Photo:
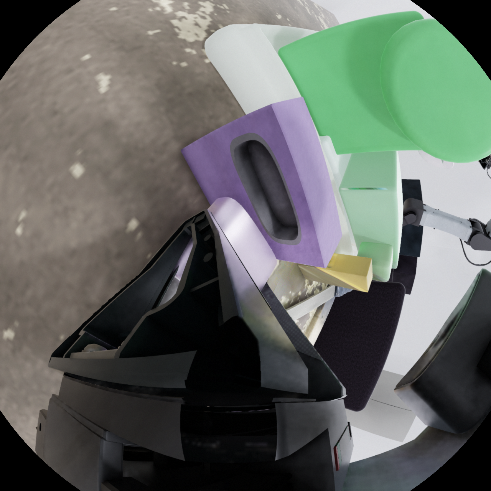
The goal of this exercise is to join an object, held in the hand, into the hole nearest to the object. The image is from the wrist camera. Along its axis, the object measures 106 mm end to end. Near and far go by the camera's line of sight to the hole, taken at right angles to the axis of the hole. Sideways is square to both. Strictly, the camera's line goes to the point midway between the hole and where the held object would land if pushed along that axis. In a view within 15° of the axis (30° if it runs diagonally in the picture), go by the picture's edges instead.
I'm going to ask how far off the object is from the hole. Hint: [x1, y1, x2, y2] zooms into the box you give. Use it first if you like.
[120, 90, 380, 350]
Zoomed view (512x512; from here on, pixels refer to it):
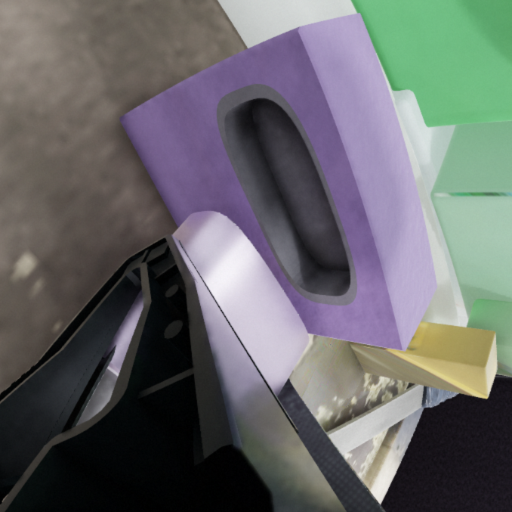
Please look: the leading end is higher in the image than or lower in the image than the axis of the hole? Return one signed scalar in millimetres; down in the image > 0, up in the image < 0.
7.8
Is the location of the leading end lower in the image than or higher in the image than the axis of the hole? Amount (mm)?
7.8 mm lower
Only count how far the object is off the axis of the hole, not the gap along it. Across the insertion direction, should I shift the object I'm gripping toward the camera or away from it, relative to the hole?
I should shift it toward the camera.
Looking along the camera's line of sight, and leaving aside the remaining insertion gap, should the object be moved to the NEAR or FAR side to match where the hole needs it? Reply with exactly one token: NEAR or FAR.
NEAR
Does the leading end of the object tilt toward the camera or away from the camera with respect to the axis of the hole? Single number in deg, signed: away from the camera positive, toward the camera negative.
-4.0
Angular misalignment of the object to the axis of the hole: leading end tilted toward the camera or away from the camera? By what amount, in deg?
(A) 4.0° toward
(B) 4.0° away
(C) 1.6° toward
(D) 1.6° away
A
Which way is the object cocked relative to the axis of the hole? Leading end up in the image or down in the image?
Up
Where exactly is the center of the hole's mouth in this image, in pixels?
(290, 206)
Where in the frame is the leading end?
(256, 281)
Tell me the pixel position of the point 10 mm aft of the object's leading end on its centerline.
(237, 308)
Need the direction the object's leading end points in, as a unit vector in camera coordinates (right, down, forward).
[0.52, -0.75, 0.42]
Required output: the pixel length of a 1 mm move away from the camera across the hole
2.7
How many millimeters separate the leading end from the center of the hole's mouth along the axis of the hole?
8.9 mm
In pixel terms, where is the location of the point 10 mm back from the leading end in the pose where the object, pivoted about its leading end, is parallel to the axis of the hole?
(234, 304)
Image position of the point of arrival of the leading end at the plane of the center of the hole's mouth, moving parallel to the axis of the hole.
(274, 263)
